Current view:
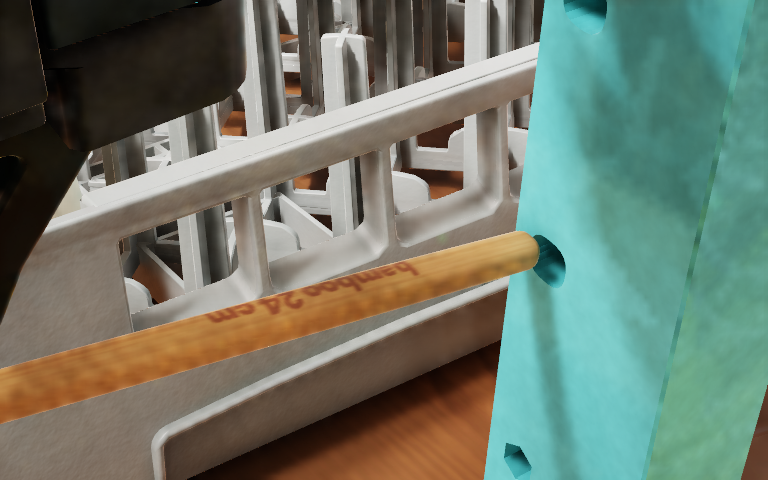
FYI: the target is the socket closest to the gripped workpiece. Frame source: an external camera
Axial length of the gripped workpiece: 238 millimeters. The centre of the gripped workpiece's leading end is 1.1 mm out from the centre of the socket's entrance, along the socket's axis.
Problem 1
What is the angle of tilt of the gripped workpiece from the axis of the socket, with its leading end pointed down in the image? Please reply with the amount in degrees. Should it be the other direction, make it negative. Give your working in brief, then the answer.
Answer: Leading end at [528, 248]
50 mm back along its center line: [312, 309]
If it were straight, that would be at [307, 345]
The difference has a component of 30.9 px up in the image
At about 5.89 px/mm, that's 30.9 / 5.89 = 5.2 mm
Its rear end leans asin(5.2 / 50) = 6° that way, so its leading end points down in the image
Answer: 6

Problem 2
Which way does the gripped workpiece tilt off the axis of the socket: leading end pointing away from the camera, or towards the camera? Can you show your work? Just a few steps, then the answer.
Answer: If it were straight, the gripped workpiece would be seen about 56° from end-on
It's seen about 49° from end-on
Its rear end leans 56 - 49 = 7° towards the camera, so its leading end points away from the camera
Answer: away

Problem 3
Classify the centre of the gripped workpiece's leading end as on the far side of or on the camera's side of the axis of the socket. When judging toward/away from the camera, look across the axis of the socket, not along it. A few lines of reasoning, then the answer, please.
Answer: Leading end at [528, 248], socket at [547, 261]
Gap along the axis ≈ 1.1 mm
Pushed straight in, it lands at [533, 246]
Its miss has a component of 6.3 px away from the camera
Scale that way ≈ 3.03 px/mm
Offset = 6.3 / 3.03 = 2.1 mm
Answer: far side

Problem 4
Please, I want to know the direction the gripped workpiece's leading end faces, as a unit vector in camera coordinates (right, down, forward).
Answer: [0.79, -0.20, 0.58]

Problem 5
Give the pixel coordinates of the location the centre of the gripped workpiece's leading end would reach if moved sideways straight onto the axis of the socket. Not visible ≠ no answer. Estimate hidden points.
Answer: [542, 263]
